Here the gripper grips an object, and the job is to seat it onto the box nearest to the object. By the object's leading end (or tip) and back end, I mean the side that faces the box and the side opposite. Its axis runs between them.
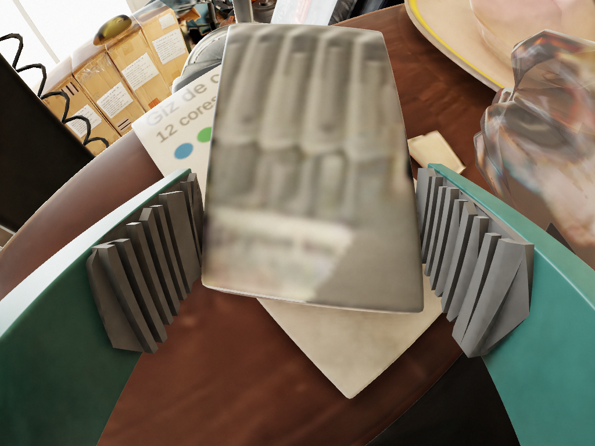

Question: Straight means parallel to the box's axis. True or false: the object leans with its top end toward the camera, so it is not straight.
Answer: True

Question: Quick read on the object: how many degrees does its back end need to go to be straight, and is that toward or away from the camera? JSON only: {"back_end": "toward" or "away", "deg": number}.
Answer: {"back_end": "away", "deg": 10.6}

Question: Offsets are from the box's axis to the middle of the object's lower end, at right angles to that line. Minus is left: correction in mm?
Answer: -12.4 mm

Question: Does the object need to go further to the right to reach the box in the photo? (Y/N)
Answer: N

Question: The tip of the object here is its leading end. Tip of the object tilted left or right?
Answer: Right

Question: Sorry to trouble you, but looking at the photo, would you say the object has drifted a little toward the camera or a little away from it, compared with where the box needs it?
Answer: toward
